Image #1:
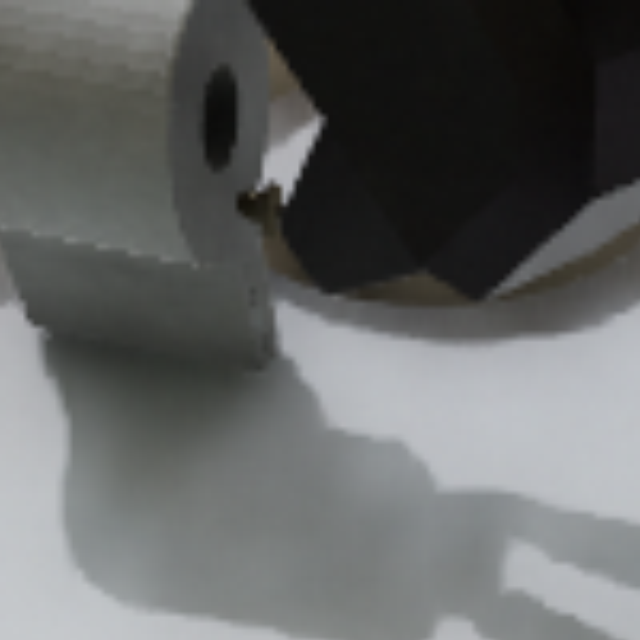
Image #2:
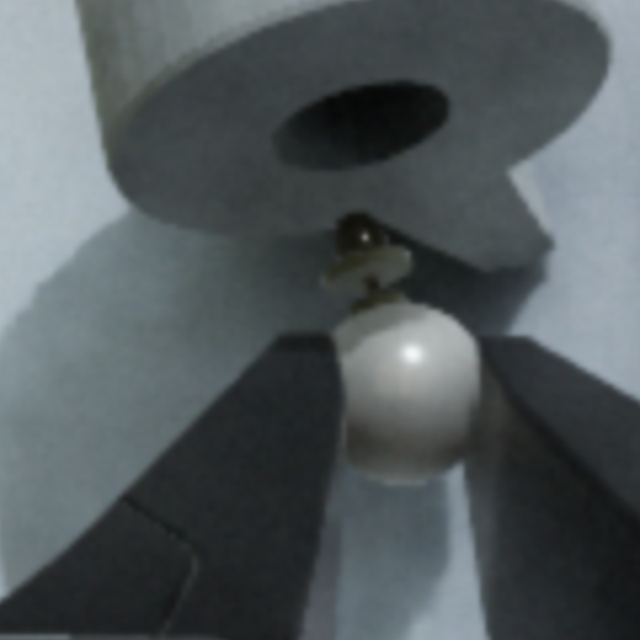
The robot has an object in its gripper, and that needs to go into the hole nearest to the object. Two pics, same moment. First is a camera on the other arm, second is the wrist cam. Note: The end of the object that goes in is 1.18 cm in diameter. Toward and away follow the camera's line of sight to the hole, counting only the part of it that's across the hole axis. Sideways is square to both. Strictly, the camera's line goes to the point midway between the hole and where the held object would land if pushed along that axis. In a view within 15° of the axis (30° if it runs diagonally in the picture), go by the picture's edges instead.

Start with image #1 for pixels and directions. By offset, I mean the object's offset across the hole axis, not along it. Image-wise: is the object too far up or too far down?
Too far down
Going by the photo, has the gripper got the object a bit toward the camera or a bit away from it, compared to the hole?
A bit away from the camera, 2.5 mm.
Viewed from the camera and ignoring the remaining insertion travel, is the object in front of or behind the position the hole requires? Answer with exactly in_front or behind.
behind
